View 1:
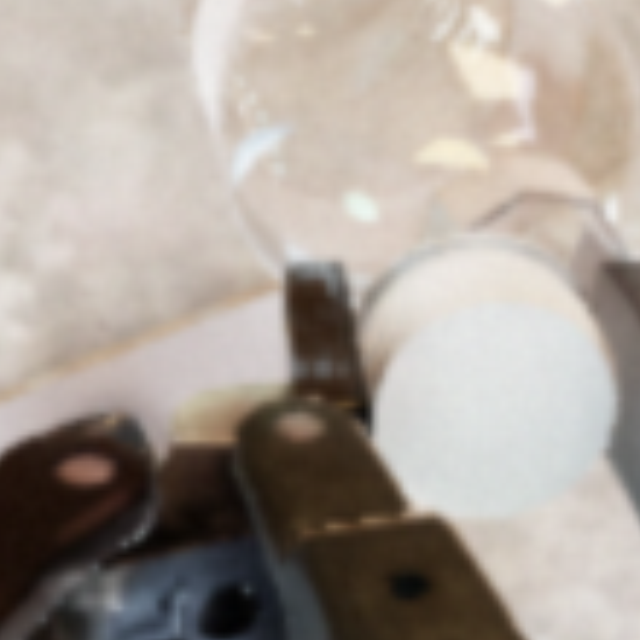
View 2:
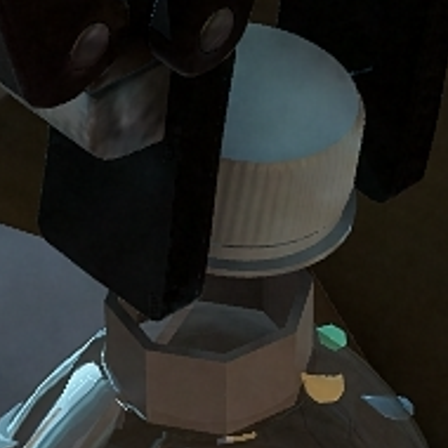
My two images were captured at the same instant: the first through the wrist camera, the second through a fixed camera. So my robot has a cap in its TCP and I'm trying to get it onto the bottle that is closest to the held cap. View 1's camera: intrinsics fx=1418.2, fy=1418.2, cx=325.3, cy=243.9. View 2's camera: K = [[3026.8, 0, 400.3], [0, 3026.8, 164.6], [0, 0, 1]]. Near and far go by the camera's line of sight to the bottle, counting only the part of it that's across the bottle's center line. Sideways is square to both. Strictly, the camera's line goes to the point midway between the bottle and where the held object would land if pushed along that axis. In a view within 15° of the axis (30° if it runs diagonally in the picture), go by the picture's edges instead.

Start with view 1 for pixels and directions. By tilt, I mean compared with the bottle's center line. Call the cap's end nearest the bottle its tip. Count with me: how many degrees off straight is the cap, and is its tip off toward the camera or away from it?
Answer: 6.7 degrees, away from the camera.
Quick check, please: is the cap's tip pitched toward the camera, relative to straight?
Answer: No
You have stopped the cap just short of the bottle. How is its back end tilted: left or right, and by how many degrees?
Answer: Left, 4.0°
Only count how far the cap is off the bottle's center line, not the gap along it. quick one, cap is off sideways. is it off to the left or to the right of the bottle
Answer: to the left
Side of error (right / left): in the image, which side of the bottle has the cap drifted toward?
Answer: Left
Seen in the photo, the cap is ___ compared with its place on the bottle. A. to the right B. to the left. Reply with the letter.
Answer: B
